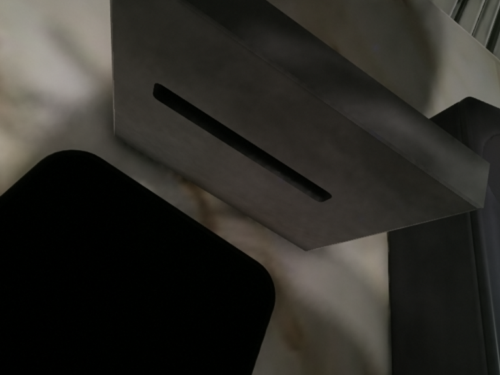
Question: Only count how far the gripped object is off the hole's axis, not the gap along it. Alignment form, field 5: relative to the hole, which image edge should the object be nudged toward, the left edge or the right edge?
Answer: Right edge
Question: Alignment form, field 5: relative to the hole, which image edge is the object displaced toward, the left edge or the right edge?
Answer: Left edge
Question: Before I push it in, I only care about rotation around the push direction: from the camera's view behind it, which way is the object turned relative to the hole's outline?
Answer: Clockwise
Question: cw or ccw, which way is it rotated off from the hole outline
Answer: cw
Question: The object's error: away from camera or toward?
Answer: Toward the camera.
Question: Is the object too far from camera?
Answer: No
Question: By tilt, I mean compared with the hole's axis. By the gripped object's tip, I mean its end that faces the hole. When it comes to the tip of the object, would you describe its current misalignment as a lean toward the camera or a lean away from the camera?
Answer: Away
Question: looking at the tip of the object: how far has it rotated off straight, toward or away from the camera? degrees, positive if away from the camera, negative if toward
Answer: +13°
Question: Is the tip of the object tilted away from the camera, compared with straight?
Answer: Yes
